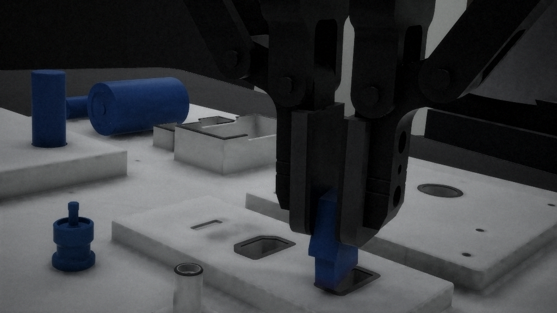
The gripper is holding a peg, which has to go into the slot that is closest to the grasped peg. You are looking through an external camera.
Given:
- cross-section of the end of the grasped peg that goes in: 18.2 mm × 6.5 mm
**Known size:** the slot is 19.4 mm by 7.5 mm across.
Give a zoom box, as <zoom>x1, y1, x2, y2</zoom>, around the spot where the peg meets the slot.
<zoom>250, 163, 400, 313</zoom>
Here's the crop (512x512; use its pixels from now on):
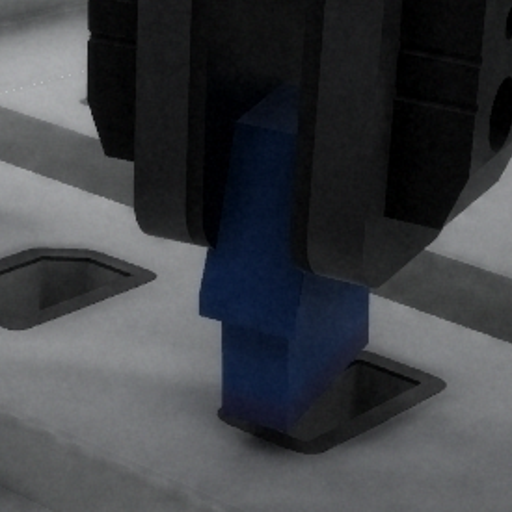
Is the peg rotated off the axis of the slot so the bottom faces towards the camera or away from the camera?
away
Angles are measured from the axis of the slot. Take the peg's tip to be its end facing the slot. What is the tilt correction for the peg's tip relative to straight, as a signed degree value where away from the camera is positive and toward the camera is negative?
-6°
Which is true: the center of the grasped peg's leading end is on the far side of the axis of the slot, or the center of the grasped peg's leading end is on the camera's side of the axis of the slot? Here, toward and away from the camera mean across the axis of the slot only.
camera's side
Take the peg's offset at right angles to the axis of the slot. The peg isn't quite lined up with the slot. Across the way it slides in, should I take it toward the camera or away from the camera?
away
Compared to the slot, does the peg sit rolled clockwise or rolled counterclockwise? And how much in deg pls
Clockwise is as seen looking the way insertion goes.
11 degrees counterclockwise
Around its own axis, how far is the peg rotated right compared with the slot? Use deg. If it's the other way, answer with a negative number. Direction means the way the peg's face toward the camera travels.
+11
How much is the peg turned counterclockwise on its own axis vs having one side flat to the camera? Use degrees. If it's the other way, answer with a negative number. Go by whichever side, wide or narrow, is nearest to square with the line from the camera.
-24
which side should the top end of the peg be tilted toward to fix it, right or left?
right
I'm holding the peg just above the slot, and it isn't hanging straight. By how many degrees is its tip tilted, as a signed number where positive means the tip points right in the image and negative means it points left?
4°
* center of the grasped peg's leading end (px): (297, 377)
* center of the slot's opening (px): (333, 398)
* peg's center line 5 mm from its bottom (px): (297, 329)
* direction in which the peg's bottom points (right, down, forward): [0.02, 0.94, 0.34]
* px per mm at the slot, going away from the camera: 4.5
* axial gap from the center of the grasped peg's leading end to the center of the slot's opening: 3.7 mm
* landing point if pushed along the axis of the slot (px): (293, 414)
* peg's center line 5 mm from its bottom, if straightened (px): (302, 326)
